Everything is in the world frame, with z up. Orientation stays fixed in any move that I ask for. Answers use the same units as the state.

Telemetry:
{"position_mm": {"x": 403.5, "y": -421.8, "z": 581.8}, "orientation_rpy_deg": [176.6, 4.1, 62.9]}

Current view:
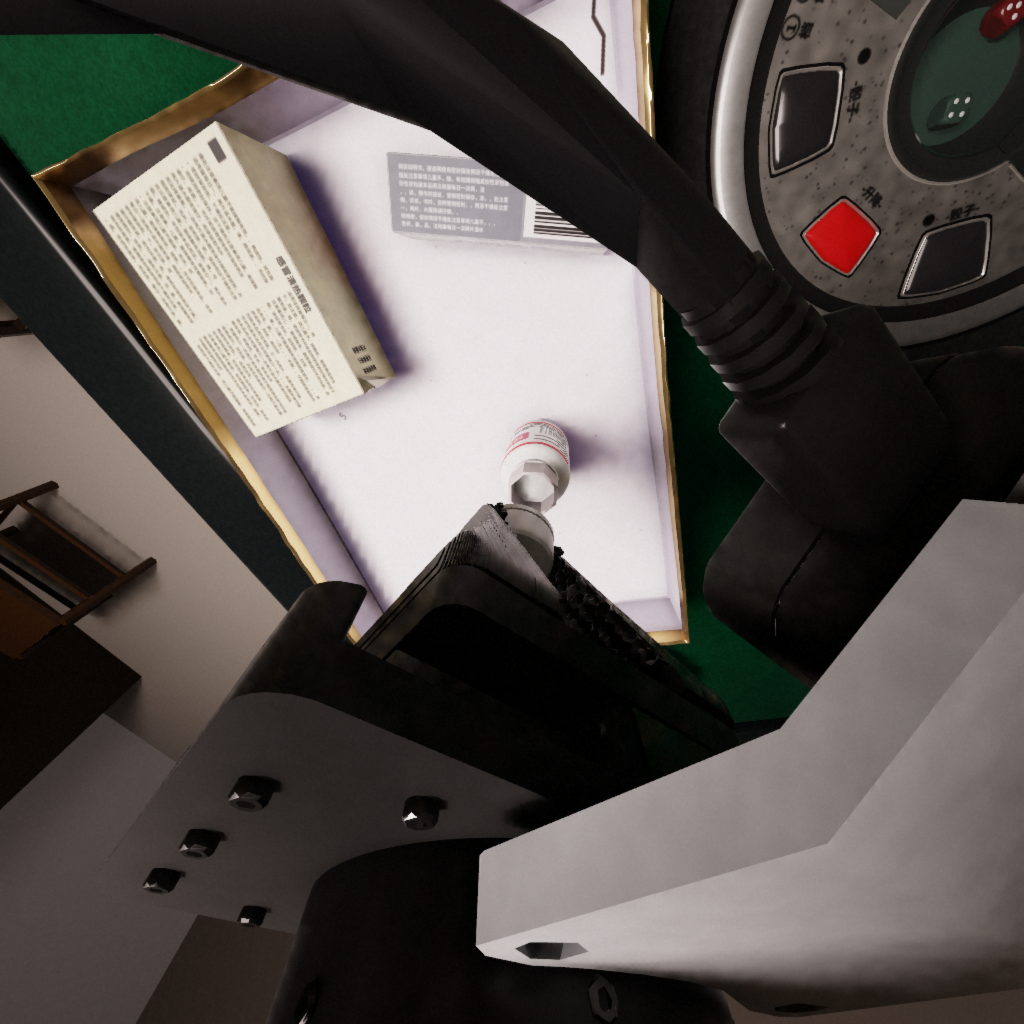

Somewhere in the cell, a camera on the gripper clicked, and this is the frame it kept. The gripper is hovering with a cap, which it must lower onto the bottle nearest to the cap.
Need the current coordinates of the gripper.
{"x": 403.5, "y": -421.8, "z": 581.8}
